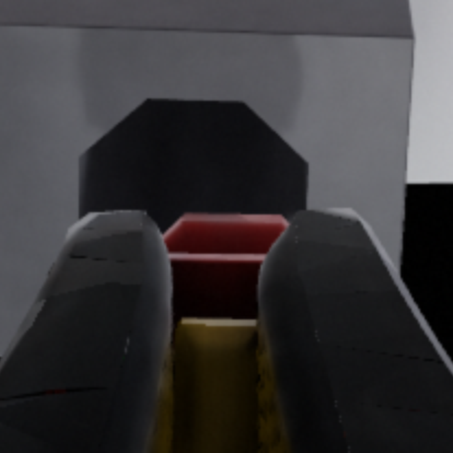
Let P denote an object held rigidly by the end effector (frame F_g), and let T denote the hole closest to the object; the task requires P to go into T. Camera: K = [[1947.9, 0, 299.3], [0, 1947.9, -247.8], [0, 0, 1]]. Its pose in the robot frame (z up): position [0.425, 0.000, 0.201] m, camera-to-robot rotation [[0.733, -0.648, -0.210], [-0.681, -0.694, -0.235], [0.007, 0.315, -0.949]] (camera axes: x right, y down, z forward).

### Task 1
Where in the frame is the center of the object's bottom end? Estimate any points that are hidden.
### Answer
[230, 331]

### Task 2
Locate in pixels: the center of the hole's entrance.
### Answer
[192, 201]

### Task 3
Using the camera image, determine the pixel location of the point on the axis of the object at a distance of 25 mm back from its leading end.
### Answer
[225, 379]

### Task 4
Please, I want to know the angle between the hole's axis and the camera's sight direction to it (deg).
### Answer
31.5

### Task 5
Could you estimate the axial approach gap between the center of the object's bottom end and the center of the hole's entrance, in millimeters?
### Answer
24.1

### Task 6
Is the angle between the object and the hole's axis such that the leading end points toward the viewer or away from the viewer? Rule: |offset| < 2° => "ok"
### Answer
away

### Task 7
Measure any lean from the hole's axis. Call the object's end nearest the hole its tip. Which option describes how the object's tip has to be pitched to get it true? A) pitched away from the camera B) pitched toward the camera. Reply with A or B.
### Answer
B

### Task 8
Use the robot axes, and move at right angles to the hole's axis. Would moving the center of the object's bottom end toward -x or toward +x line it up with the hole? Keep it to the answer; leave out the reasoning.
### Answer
-x

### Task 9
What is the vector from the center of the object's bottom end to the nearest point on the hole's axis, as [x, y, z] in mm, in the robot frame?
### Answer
[-4.8, 1.0, 0.0]

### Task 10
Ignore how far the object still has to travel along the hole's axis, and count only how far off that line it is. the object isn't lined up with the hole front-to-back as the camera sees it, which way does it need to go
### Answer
back, away from the camera

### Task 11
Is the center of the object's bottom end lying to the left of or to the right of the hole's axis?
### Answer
right

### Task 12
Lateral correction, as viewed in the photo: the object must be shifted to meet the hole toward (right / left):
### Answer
Left
